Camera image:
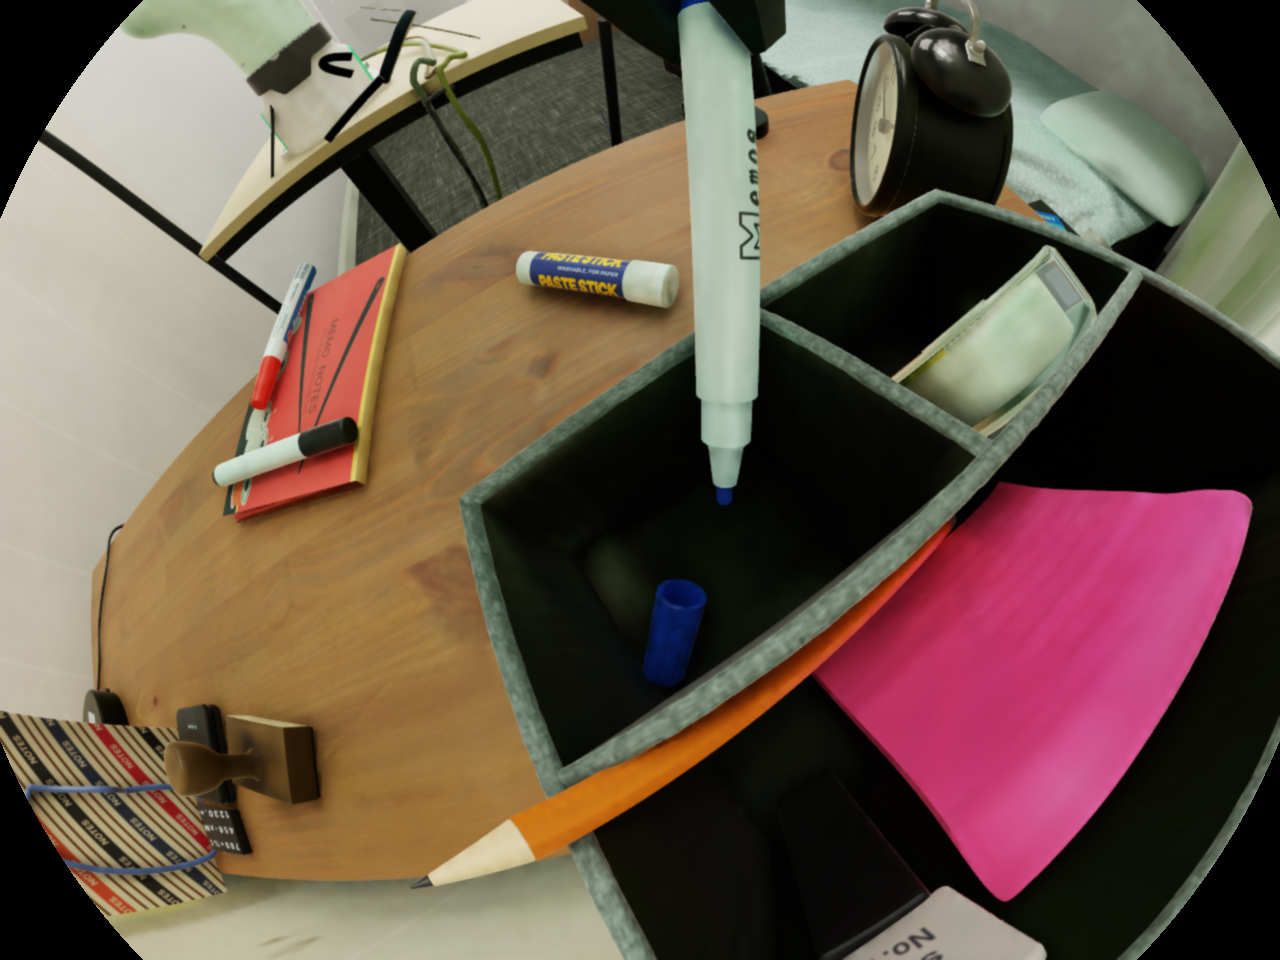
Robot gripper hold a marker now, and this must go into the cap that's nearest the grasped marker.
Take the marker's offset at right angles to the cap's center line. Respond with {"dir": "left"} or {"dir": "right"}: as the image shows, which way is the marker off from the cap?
{"dir": "right"}

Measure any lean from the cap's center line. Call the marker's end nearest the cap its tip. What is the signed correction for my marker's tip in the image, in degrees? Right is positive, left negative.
-10°

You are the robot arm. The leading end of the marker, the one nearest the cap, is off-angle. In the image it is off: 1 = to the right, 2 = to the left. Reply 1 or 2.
1

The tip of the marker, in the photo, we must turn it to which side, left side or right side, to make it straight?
left

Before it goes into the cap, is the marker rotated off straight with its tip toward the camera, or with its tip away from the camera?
It's rotated with its tip away from the camera.

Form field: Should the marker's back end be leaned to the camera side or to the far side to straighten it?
The back end should be leaned 6° to the far side.

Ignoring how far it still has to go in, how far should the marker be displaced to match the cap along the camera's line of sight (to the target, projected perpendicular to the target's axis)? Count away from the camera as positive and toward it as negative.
+2 mm

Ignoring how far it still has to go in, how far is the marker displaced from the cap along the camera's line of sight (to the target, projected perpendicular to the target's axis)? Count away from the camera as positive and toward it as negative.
-2 mm
